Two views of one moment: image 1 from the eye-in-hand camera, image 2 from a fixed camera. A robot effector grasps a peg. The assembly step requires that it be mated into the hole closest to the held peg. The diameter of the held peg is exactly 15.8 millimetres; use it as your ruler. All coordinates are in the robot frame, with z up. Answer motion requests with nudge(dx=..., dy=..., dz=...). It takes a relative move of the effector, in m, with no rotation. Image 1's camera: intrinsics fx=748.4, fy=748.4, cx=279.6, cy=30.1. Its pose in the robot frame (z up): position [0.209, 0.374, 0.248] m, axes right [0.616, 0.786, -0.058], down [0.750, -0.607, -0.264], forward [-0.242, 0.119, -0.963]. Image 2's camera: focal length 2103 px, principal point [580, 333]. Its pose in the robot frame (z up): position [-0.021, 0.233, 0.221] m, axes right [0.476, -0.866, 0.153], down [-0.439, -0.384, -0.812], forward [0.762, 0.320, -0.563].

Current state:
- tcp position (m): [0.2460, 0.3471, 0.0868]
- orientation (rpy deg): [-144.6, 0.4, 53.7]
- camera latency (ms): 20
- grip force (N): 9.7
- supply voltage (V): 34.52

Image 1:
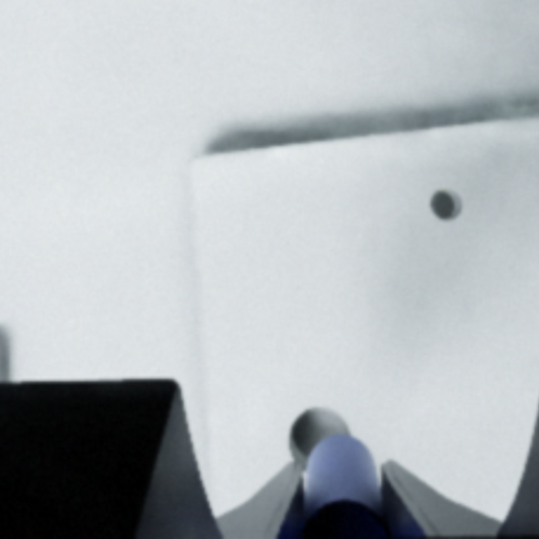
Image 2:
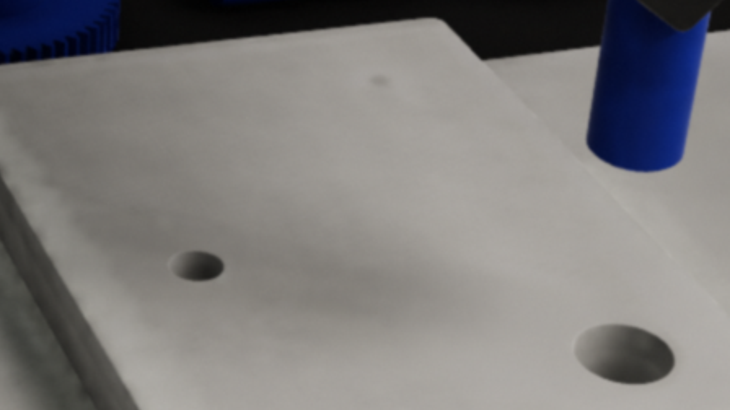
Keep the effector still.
nudge(dx=0.0000, dy=0.0000, dz=0.0000)
